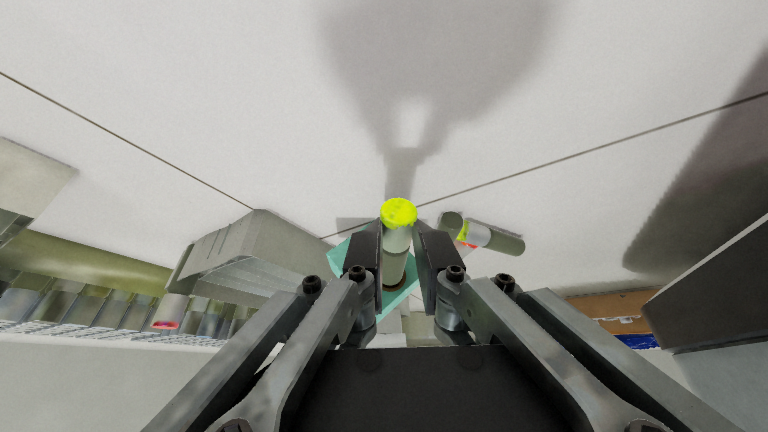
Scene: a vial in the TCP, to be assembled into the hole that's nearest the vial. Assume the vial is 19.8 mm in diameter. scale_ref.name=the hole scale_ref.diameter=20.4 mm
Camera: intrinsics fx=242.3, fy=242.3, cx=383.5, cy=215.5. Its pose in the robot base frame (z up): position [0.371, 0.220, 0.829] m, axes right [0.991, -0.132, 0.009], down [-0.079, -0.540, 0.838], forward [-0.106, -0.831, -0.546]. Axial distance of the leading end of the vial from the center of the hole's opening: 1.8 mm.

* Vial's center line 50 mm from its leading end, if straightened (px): (395, 245)
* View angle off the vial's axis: 24.2°
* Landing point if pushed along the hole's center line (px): (389, 274)

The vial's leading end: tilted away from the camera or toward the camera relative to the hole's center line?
Toward

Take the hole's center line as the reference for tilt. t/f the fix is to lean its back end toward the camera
true
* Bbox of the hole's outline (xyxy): [376, 262, 402, 288]

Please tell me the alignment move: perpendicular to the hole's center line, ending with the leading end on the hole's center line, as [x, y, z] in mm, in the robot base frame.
[0.3, -0.1, 0.4]
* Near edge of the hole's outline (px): (387, 288)
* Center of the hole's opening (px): (389, 275)
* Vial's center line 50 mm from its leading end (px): (394, 239)

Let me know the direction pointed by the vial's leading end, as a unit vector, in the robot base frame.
[-0.18, -0.98, 0.07]
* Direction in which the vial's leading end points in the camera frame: [-0.04, 0.61, 0.79]
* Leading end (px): (389, 273)
